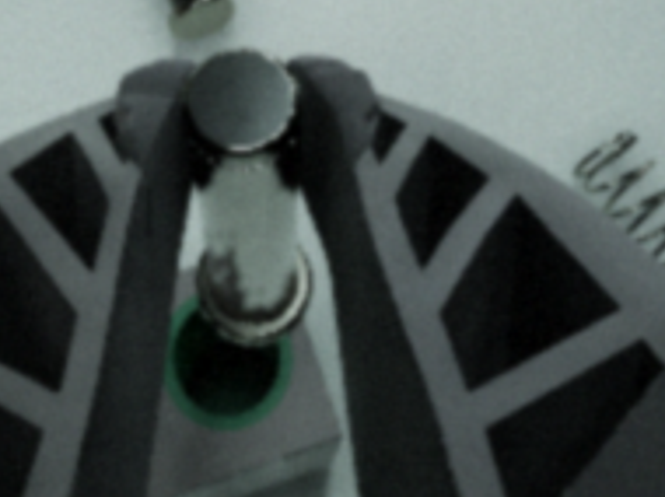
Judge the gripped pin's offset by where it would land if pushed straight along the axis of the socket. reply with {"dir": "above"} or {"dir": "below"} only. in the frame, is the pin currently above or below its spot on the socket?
{"dir": "above"}
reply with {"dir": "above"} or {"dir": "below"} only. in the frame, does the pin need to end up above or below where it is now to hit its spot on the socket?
{"dir": "below"}
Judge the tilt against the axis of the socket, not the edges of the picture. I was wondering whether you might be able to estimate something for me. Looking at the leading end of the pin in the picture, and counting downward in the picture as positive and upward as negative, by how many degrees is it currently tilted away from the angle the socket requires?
+4°
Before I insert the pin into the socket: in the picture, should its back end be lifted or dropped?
Dropped
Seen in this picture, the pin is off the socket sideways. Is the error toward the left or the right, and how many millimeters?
Toward the right, 5 mm
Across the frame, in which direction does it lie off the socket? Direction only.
right
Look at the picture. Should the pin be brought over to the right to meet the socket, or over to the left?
left
